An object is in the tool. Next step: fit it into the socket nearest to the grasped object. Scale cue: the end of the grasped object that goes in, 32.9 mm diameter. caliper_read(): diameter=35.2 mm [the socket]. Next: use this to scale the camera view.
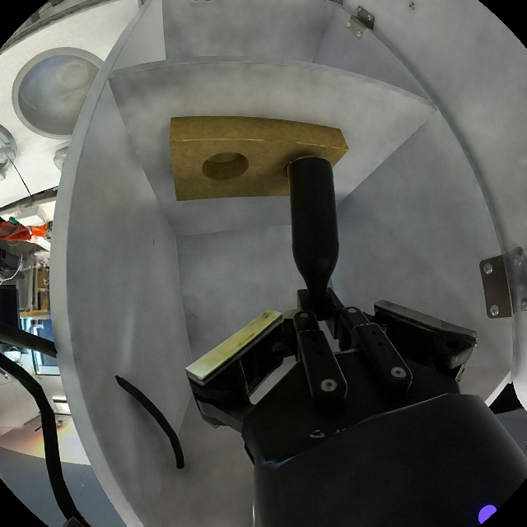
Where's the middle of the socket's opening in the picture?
[303, 168]

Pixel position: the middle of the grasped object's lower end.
[309, 165]

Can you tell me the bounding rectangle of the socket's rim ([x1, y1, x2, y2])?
[283, 155, 324, 179]

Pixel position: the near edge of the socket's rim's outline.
[299, 157]

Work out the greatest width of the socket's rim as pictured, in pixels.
42 px

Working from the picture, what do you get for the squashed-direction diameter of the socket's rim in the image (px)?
22 px

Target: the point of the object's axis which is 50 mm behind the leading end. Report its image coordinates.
[315, 234]

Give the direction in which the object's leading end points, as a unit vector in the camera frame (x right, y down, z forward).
[-0.04, -1.00, 0.00]

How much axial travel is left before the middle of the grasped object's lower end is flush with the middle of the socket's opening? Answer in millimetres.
10.1 mm

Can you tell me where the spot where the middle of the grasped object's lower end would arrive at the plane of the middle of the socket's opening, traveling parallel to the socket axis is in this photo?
[306, 154]

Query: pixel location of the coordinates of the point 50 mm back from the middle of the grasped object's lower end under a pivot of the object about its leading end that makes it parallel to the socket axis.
[327, 230]

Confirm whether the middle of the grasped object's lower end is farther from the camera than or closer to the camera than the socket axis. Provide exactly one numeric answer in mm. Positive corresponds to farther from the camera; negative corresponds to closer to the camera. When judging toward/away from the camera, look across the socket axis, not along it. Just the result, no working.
-19.3

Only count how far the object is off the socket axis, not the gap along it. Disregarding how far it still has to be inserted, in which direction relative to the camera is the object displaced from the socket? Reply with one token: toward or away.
toward

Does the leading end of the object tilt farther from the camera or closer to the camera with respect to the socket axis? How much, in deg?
Closer, 8°

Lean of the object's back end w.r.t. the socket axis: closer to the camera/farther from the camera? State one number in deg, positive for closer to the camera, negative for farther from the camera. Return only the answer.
-8

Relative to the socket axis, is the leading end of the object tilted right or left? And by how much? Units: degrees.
Right, 10°

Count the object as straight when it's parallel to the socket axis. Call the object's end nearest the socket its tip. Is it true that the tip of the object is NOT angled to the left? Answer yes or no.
yes

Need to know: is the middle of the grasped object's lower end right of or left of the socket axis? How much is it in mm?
Right, 5.0 mm

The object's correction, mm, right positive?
-5.0 mm
